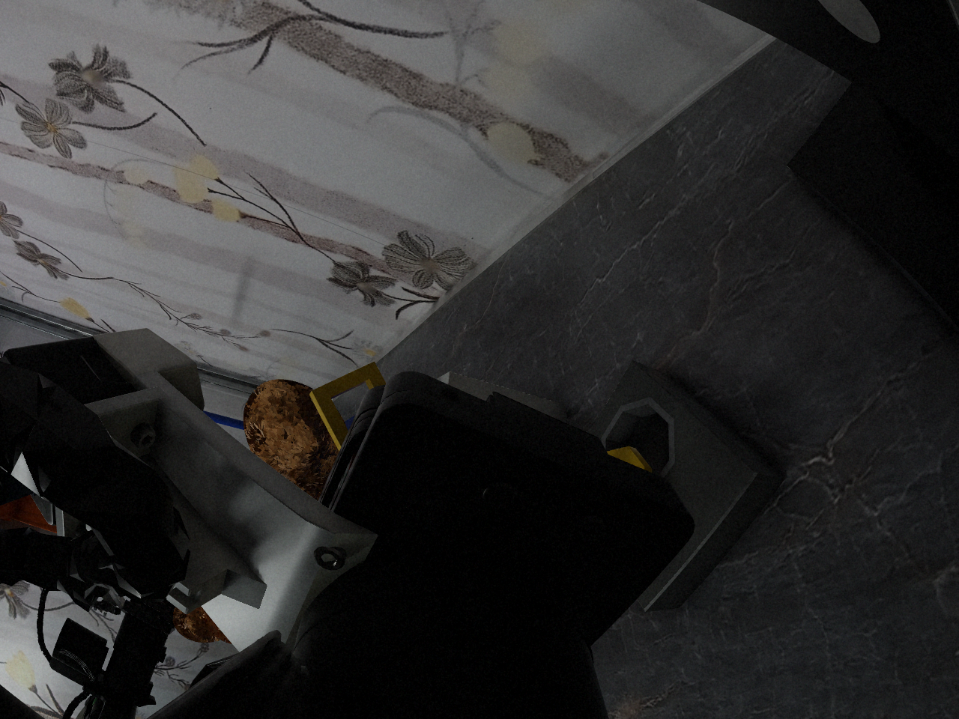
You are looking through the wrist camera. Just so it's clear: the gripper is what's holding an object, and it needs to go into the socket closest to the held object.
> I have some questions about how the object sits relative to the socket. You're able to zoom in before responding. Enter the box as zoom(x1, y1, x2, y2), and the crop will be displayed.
zoom(480, 370, 800, 690)
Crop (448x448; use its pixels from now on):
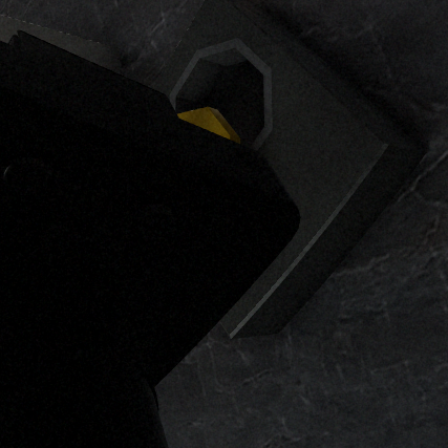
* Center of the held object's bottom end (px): [195, 170]
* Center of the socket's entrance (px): [217, 110]
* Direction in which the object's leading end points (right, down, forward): [0.86, 0.35, 0.36]
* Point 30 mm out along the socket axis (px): [150, 95]
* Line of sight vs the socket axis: 43°
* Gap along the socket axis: 6 mm
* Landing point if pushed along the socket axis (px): [208, 172]
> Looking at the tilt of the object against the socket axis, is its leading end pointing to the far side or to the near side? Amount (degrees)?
Near side, 4°
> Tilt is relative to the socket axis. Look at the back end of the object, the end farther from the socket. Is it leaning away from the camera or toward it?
Away
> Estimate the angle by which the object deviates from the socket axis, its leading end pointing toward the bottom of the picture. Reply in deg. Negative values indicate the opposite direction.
5
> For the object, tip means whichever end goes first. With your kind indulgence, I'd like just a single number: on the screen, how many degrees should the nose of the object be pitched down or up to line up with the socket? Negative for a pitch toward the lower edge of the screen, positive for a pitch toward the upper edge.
+5°
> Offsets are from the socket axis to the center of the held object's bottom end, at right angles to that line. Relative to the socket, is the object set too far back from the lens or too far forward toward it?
Too far forward toward the lens, 2 mm.
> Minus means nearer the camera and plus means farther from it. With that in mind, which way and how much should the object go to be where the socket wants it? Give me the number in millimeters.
+2 mm
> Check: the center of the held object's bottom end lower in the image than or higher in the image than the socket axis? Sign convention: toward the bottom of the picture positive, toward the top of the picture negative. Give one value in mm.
20
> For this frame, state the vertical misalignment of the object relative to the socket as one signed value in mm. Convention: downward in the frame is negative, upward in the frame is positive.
-20 mm
